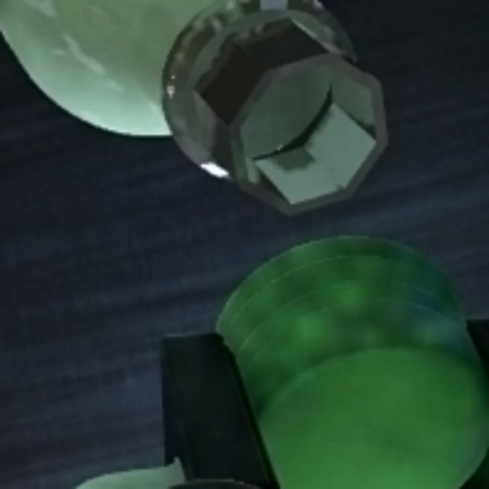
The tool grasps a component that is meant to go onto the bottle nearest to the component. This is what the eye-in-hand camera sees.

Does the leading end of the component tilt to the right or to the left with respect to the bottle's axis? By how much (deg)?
8.5° right
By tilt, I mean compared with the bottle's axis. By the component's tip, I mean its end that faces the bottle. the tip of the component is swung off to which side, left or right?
right
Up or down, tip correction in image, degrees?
Down 11.0°
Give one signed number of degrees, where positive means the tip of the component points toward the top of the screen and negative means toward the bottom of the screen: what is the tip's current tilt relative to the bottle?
11.0
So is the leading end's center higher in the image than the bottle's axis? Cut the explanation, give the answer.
no
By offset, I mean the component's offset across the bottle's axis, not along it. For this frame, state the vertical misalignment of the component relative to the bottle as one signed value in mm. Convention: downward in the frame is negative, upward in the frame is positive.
-10.1 mm
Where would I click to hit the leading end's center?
(332, 327)
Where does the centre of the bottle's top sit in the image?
(309, 135)
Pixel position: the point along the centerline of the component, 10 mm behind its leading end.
(351, 388)
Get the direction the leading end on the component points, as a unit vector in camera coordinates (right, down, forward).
[-0.07, -0.62, 0.78]
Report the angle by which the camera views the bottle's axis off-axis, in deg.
29.5
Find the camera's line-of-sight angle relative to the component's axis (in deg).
40.5
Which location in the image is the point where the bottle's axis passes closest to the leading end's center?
(408, 233)
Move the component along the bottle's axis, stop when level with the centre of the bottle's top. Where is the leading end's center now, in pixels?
(244, 218)
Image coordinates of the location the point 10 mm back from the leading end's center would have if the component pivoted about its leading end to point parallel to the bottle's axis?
(368, 372)
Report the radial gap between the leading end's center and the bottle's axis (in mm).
12.6
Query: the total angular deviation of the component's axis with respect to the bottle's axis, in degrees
14.0
